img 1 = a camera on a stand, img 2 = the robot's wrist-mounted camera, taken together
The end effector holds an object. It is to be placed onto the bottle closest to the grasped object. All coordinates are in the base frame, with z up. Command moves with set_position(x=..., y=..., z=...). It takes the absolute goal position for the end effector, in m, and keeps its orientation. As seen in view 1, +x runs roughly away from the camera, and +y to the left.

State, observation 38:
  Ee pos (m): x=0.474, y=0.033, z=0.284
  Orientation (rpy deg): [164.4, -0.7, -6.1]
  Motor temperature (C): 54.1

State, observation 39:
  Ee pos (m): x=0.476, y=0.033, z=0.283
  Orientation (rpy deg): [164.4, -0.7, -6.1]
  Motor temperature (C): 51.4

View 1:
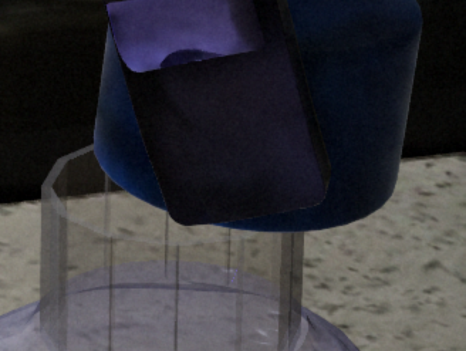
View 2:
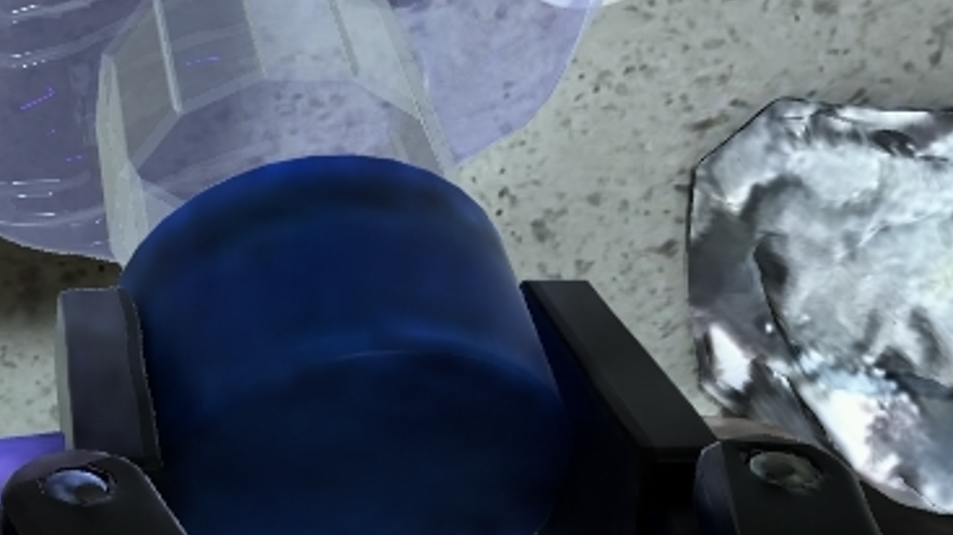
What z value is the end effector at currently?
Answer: 0.283 m

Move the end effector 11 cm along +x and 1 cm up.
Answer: set_position(x=0.586, y=0.033, z=0.293)
